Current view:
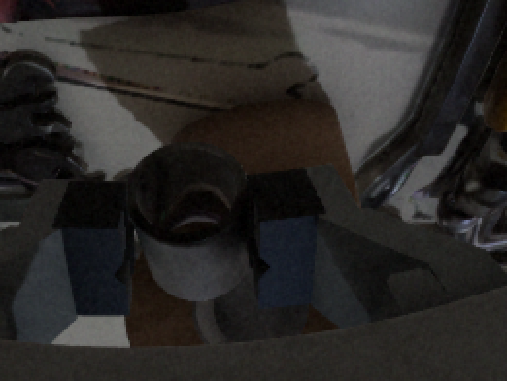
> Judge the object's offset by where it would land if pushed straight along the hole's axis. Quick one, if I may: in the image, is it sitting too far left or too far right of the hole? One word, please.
left
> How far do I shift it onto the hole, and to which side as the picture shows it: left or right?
7 mm to the right
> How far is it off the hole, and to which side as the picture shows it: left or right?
7 mm to the left
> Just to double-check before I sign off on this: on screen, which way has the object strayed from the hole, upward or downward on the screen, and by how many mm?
Upward, 12 mm
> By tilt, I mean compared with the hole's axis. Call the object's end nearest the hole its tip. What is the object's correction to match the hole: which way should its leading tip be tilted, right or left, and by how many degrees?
Right, 9.6 degrees
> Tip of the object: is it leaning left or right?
Left.
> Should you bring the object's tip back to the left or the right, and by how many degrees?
The right, 9.6°
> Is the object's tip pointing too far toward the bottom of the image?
Yes
